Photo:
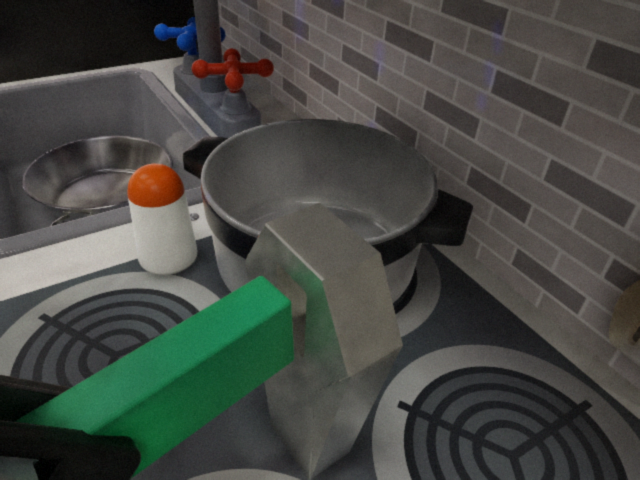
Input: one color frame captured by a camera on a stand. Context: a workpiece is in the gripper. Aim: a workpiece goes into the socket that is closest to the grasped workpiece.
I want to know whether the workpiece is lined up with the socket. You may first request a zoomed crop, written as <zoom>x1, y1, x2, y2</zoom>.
<zoom>10, 110, 380, 480</zoom>
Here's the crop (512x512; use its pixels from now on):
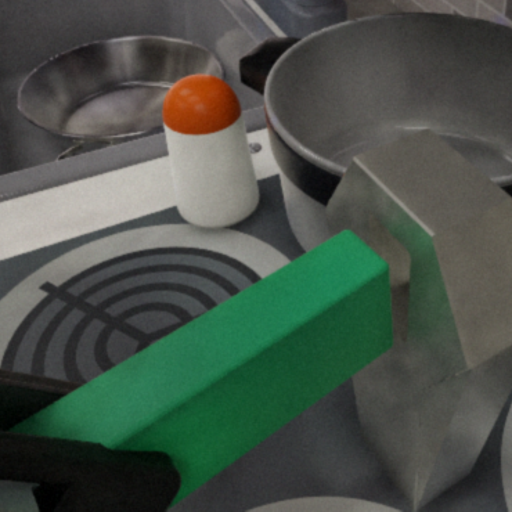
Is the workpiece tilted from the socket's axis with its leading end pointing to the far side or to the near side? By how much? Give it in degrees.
0°
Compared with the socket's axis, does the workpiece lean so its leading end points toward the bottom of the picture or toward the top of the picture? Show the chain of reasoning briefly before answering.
Leading end at (373, 287)
50 mm back along its center line: (161, 428)
If it were straight, that would be at (146, 399)
The difference has a component of 32.3 px toward the bottom of the picture
At about 5.43 px/mm, that's 32.3 / 5.43 = 5.9 mm
Its tail end leans asin(5.9 / 50) = 7° that way, so its leading end points toward the top of the picture
=> Up
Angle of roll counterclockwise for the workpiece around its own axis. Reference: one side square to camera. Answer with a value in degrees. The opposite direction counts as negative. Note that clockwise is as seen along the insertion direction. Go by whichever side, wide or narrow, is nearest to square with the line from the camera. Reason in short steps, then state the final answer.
Across its leading end, its midline runs from (353, 268) to (394, 307)
Square to the camera, that would run from (355, 259) to (391, 316)
So it's rolled about 34° counterclockwise
=> 34
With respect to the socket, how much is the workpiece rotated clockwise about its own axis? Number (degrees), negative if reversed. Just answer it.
1
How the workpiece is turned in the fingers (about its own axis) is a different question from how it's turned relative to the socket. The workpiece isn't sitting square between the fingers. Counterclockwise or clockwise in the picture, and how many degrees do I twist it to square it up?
Counterclockwise, 9°
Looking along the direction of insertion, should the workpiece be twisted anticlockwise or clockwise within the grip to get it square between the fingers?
anticlockwise
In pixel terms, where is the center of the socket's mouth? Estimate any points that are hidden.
(388, 279)
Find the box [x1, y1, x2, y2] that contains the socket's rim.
[368, 210, 410, 345]
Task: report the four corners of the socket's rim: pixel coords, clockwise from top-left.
(368, 210), (410, 253), (406, 345), (369, 301)
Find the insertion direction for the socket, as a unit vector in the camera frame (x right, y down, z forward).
[0.81, -0.34, 0.48]
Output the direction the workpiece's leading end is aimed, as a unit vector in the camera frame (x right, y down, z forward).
[0.75, -0.44, 0.50]
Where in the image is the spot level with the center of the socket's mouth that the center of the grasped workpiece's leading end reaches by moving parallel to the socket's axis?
(388, 280)
